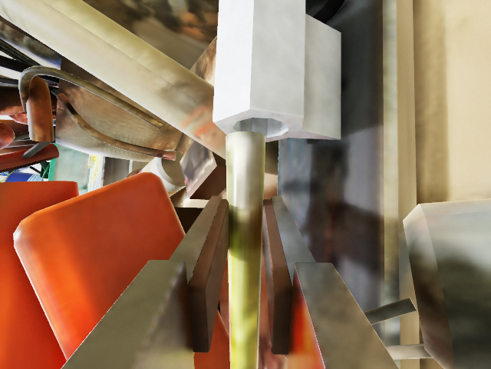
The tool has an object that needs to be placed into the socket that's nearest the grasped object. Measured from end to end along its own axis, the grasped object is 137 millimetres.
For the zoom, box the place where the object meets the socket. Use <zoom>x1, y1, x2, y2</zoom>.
<zoom>120, 110, 330, 320</zoom>
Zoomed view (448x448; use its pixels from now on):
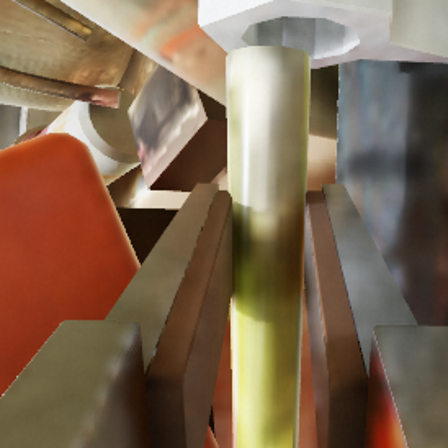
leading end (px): [268, 57]
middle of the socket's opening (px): [300, 40]
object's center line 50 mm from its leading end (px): [266, 357]
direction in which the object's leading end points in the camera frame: [0.01, -1.00, 0.03]
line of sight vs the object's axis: 76.7°
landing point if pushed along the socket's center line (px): [269, 44]
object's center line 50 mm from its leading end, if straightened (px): [255, 364]
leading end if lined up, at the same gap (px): [299, 53]

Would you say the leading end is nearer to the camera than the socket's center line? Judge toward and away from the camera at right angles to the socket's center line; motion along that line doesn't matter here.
no

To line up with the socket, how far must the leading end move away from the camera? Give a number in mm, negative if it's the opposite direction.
-2.6

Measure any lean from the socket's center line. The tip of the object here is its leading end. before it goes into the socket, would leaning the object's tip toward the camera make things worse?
yes

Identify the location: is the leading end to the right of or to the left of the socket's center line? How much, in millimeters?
left, 5.2 mm
